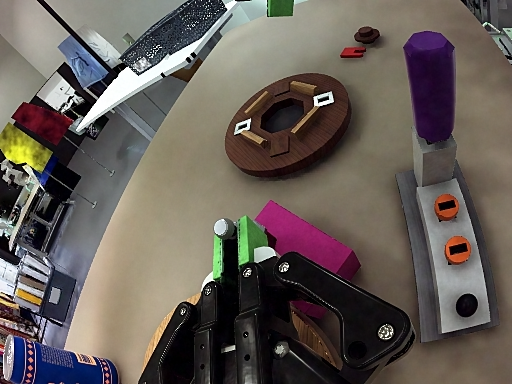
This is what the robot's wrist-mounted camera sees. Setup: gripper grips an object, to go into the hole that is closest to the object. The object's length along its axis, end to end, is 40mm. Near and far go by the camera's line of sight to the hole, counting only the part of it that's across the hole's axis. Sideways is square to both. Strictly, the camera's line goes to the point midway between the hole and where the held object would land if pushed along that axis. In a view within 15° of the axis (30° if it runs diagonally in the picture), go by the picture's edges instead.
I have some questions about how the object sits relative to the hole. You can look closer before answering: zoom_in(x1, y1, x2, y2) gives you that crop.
zoom_in(210, 160, 330, 280)
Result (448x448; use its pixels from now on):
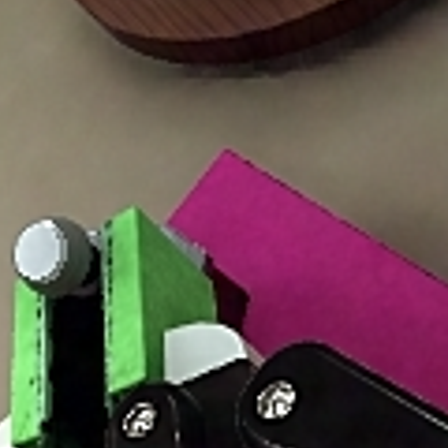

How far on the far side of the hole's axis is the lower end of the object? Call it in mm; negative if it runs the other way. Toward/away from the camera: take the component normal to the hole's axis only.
-1.9

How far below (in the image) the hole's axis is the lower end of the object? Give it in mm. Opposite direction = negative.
-1.2
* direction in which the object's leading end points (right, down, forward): [0.46, 0.27, 0.85]

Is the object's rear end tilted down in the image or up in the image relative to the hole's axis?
down
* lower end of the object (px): (166, 286)
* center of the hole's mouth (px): (198, 318)
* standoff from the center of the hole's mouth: 16.4 mm

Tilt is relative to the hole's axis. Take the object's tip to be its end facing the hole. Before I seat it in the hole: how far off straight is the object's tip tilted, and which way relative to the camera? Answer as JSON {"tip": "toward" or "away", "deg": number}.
{"tip": "away", "deg": 12}

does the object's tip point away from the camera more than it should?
yes
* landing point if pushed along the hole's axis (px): (209, 318)
